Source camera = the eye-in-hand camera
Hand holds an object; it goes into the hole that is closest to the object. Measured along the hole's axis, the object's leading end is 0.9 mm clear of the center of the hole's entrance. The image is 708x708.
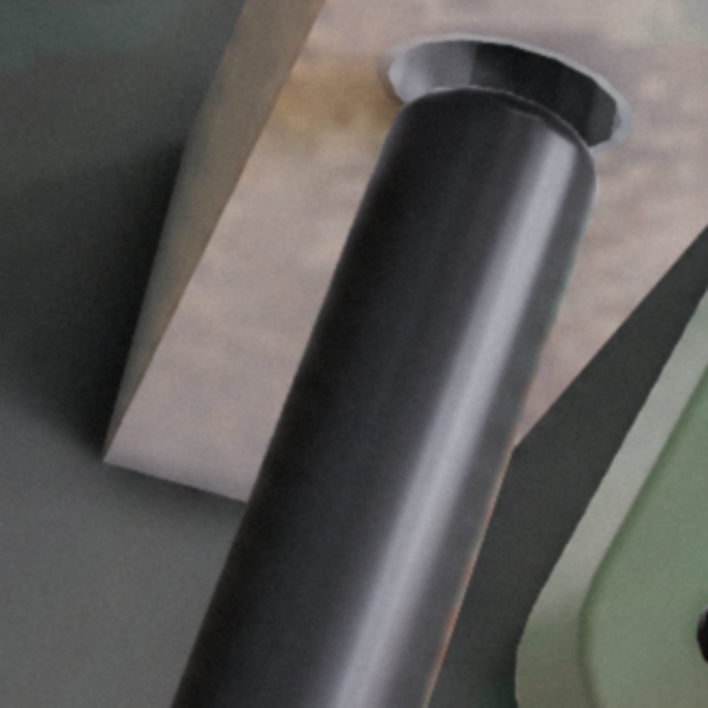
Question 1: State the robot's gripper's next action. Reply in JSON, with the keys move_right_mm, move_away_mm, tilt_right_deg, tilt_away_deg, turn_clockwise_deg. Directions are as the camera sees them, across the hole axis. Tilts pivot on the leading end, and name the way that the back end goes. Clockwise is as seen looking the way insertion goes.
{"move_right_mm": -0.3, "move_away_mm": -2.2, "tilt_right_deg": 6, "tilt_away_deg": 6, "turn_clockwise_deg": 0}
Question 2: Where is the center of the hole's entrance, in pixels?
(504, 97)
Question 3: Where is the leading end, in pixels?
(503, 133)
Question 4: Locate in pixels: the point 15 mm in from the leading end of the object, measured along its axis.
(414, 384)
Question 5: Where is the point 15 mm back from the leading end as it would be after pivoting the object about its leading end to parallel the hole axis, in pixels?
(442, 404)
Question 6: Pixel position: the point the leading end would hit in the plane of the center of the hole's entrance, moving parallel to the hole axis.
(506, 118)
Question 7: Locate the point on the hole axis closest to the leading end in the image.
(501, 113)
